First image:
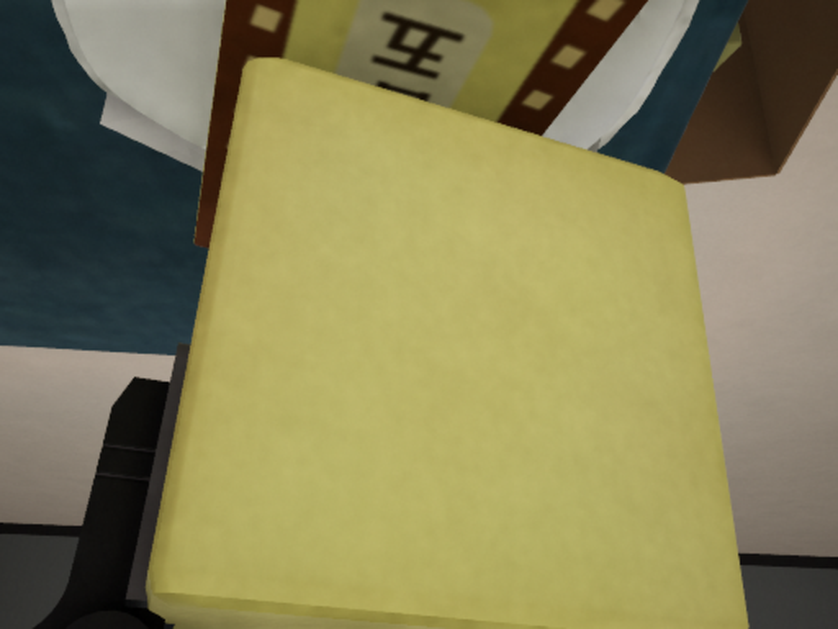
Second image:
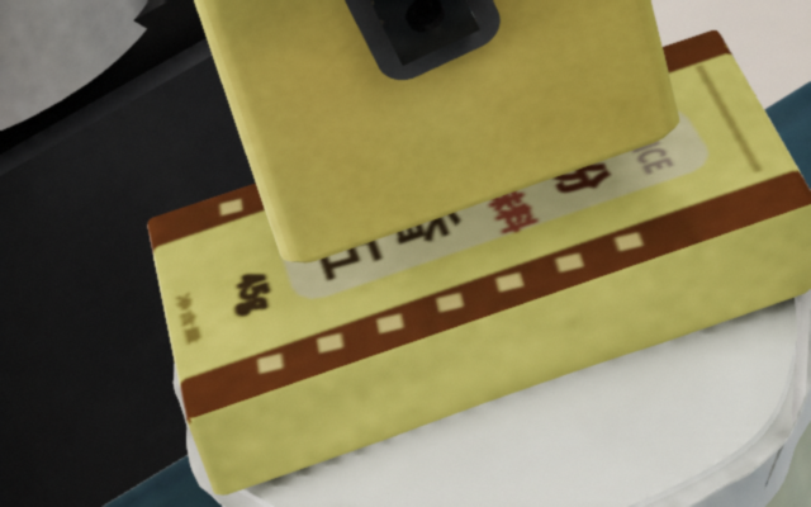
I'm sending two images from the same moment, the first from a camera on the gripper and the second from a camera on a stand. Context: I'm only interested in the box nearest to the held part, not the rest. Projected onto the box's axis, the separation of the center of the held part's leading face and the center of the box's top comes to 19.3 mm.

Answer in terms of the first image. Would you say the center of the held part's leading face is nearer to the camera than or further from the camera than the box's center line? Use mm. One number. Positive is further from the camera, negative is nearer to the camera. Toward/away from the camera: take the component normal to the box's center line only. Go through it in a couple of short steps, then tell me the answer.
The first image: leading end at [411, 234], box at [372, 132]
The second image: leading end at [442, 99], box at [465, 212]
Let g be the gap along the axis, d the offset away from the first image's camera, and s the offset to the right in the first image
s ≈ 9.3 mm
In the first image it looks 17.9 mm out along the axis: 0.77 g + 0.64 d - 0.03 s = 17.9
In the second image it looks 2.1 mm across the axis (right is positive): 0.95 d - 0.3 s = 2.1
Solving: g = 19.3 mm, d = 5.1 mm
Answer: 5.1

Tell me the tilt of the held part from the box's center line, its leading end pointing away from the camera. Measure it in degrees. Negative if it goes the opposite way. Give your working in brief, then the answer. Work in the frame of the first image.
Leading end at [411, 234]
50 mm back along its center line: [393, 498]
If it were straight, that would be at [394, 499]
The difference has a component of 0.5 px nearer to the camera
At about 1.4 px/mm, that's 0.5 / 1.4 = 0.4 mm
Its back end leans asin(0.4 / 50) = 0° that way
Answer: 0

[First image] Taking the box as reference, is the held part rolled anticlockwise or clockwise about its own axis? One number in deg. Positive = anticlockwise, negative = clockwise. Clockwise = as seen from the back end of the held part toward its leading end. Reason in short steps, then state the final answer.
Across its leading end, its midline runs from [227, 191] to [573, 272]
Matched to the box, that would run from [227, 190] to [572, 273]
So it's rolled about 1° anticlockwise
Answer: 1

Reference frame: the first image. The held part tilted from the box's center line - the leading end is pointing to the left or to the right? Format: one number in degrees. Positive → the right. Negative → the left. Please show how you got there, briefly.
Leading end at [411, 234]
50 mm back along its center line: [393, 498]
If it were straight, that would be at [394, 499]
The difference has a component of 0.9 px to the left
At about 6.25 px/mm, that's 0.9 / 6.25 = 0.1 mm
Its back end leans asin(0.1 / 50) = 0° that way
Answer: 0
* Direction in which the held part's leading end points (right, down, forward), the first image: [0.05, -0.89, 0.45]
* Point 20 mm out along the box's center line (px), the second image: [440, 130]
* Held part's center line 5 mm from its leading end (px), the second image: [435, 78]
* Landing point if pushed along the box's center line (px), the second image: [465, 177]
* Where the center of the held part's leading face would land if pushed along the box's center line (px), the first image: [417, 153]

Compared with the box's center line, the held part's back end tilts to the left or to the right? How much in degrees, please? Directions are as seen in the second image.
0°
